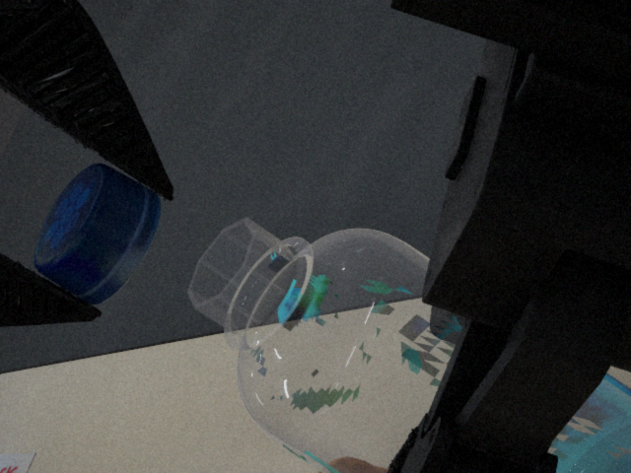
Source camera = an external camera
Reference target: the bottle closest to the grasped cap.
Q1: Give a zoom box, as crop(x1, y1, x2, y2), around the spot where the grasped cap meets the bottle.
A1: crop(0, 143, 330, 473)
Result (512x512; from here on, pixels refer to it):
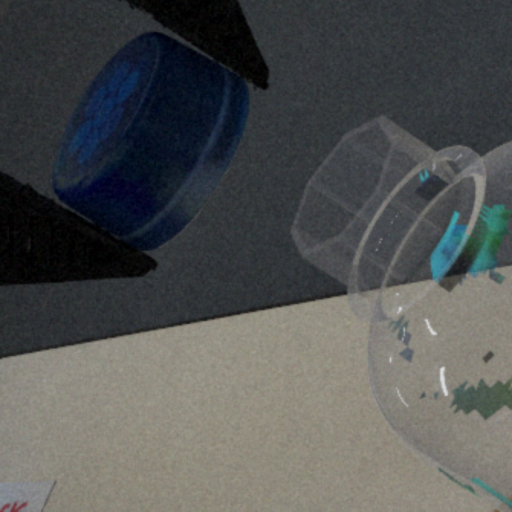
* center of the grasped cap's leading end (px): (191, 164)
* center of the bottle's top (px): (342, 185)
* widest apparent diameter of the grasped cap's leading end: 200 px
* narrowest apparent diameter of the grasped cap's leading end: 68 px
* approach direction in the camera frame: [0.74, 0.52, 0.43]
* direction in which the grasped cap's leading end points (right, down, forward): [0.77, 0.49, 0.42]
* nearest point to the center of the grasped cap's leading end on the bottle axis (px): (244, 119)
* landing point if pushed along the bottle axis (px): (289, 228)

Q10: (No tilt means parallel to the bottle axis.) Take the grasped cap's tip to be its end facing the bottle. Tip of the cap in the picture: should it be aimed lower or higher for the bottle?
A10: lower

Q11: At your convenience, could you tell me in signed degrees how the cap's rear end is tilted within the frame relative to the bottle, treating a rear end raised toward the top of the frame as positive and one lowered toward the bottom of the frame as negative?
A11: -2°

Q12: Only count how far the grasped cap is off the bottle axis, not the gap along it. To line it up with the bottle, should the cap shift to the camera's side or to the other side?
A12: the camera's side
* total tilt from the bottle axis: 3°
